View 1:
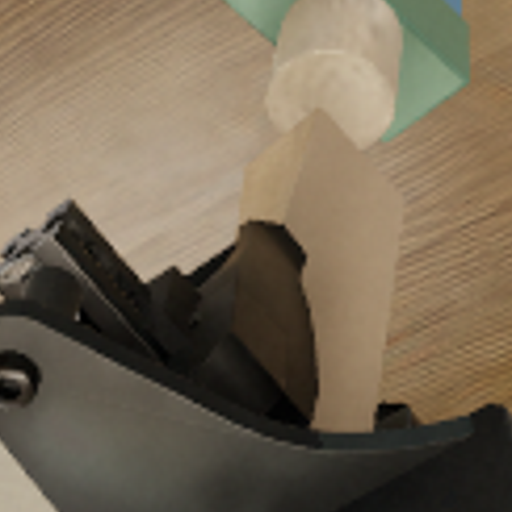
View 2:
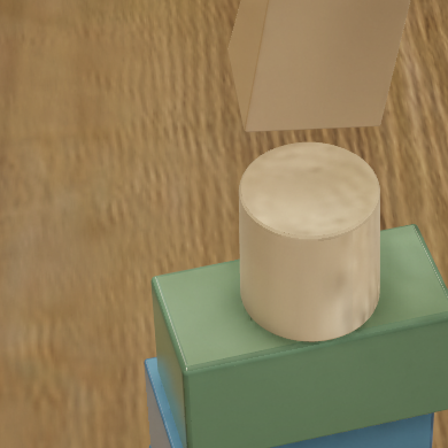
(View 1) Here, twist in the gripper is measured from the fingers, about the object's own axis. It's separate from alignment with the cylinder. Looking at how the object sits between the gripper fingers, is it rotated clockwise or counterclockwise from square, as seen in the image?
Counterclockwise
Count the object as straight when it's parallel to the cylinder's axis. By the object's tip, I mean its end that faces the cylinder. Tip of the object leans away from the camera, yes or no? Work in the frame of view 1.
Yes
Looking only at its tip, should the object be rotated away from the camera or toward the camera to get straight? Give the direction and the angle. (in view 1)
Toward the camera, 13°
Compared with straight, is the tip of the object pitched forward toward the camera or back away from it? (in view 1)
The tip is pitched back away from the camera.
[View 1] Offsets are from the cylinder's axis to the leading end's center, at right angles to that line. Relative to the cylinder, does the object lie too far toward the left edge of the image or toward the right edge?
It lies too far toward the right edge.
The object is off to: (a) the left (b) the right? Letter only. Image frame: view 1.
b
